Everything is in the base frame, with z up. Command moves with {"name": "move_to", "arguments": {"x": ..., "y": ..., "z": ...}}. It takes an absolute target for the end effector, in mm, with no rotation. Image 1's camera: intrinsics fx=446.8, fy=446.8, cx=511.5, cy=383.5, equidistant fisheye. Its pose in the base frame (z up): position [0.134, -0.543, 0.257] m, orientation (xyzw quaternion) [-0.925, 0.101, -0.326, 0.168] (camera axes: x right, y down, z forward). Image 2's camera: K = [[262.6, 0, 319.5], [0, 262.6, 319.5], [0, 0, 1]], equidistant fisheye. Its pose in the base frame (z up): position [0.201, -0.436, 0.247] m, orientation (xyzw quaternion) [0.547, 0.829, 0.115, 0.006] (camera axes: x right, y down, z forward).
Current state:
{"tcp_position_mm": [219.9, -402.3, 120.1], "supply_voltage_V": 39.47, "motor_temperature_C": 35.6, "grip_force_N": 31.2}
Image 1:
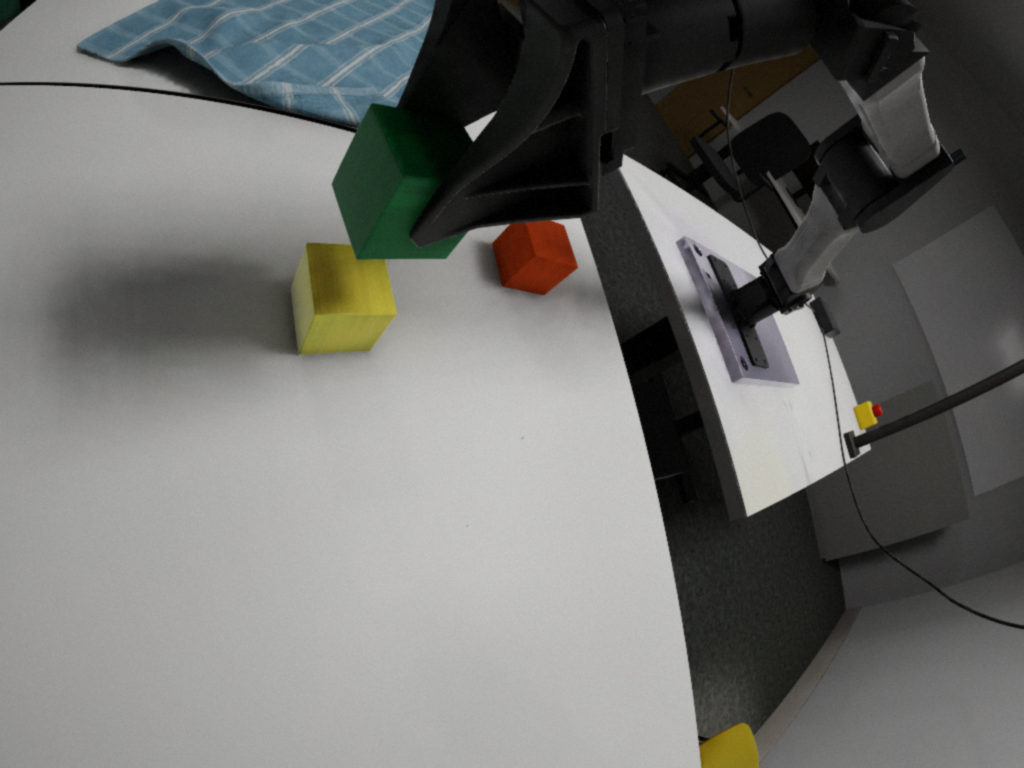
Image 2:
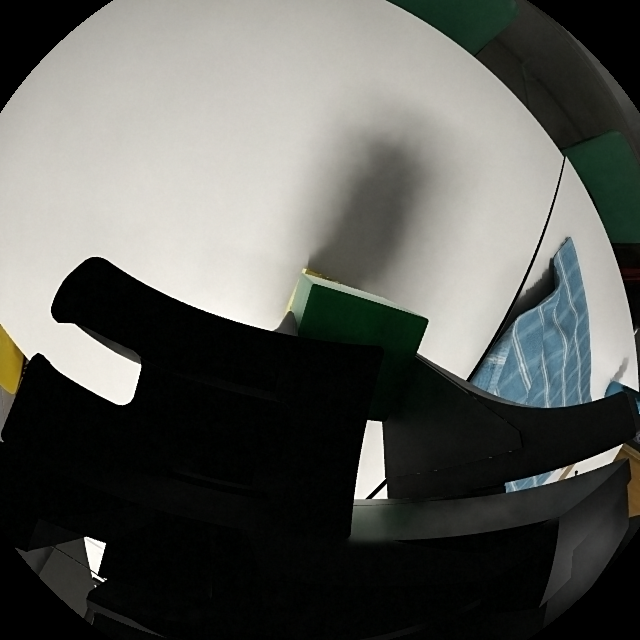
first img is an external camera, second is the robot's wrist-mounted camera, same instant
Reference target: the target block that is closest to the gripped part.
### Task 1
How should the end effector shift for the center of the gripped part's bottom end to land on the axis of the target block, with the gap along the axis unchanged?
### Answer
{"name": "move_to", "arguments": {"x": 218.7, "y": -399.6, "z": 120.1}}
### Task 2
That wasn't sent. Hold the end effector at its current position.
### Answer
{"name": "move_to", "arguments": {"x": 219.9, "y": -402.3, "z": 120.1}}
